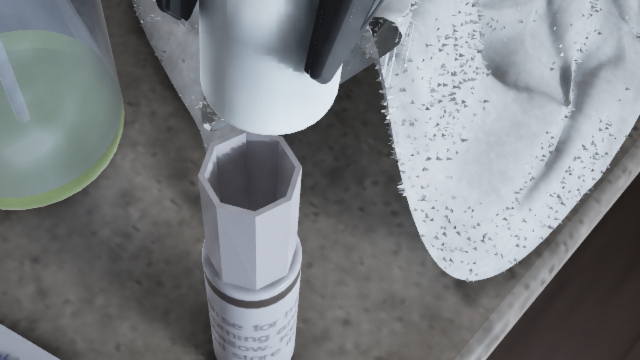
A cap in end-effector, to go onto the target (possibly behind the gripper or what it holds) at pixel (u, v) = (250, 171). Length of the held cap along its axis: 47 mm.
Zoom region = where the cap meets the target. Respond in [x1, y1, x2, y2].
[100, 0, 410, 310]
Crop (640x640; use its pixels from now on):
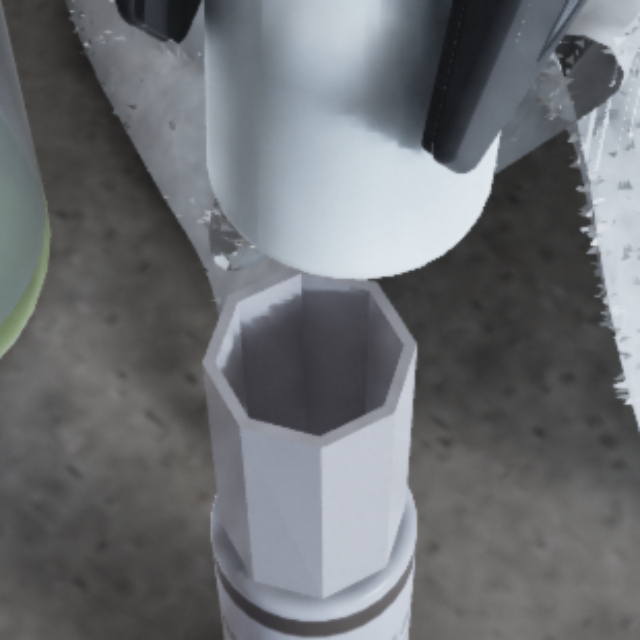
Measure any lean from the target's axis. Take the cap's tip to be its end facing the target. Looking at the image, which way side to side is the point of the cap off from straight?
Left
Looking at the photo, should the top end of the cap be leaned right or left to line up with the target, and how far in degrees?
Left, 2°
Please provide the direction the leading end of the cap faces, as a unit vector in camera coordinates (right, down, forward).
[-0.09, 0.55, 0.83]
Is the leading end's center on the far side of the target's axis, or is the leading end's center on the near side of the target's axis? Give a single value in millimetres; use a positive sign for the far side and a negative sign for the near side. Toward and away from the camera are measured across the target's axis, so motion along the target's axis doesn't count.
6.7
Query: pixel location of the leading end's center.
(349, 174)
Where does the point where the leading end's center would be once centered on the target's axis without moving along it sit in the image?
(307, 227)
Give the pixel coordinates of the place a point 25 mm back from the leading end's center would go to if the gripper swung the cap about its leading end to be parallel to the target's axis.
(351, 22)
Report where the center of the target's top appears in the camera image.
(310, 353)
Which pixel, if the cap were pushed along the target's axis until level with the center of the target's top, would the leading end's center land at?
(348, 303)
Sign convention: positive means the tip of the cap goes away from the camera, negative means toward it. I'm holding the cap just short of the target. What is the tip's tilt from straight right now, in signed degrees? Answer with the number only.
-4
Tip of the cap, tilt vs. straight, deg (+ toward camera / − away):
4°
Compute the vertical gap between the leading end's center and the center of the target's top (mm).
26.3 mm
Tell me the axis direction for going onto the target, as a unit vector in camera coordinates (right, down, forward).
[-0.05, 0.49, 0.87]
